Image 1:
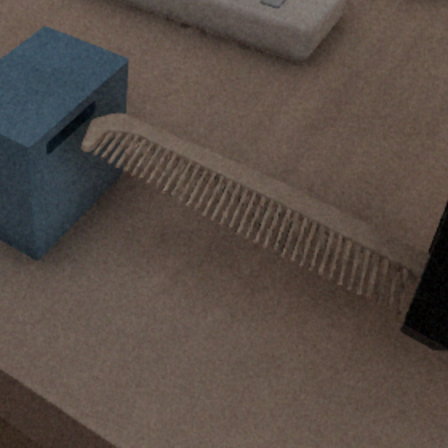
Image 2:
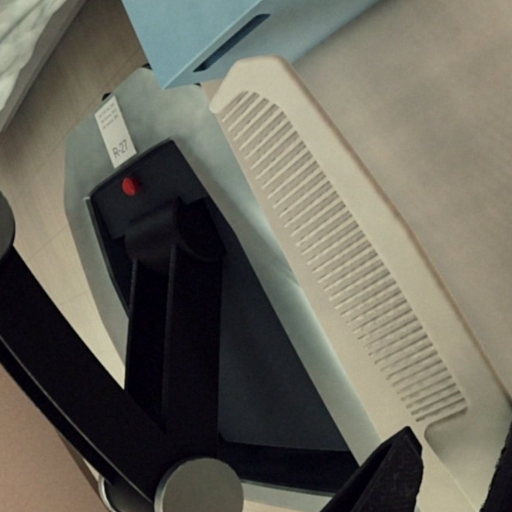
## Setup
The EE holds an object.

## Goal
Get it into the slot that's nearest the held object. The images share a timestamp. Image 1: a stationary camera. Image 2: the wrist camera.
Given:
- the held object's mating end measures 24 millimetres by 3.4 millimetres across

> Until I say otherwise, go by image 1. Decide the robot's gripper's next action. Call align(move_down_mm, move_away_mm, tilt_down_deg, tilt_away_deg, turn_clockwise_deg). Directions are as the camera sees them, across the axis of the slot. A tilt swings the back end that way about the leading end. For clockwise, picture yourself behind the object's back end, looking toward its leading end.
align(3.6, 0.8, -3, -5, -9)
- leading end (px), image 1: (90, 123)
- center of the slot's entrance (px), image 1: (71, 127)
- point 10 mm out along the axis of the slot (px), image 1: (98, 139)
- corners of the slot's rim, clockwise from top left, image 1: (46, 143), (95, 99), (95, 112), (46, 156)
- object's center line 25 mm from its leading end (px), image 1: (161, 159)
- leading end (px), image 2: (236, 62)
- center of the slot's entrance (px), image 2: (229, 44)
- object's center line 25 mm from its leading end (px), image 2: (295, 157)
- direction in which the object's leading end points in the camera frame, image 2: [-0.53, -0.85, 0.01]
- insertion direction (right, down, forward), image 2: [-0.45, -0.89, 0.07]
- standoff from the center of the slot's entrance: 5.8 mm
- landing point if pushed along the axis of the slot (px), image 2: (225, 40)
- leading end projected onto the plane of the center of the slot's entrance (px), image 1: (75, 116)
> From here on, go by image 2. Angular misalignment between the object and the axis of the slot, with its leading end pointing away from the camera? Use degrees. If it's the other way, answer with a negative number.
-3.3
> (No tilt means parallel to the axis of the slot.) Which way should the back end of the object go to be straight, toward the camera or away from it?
Toward the camera, by 3.3°.
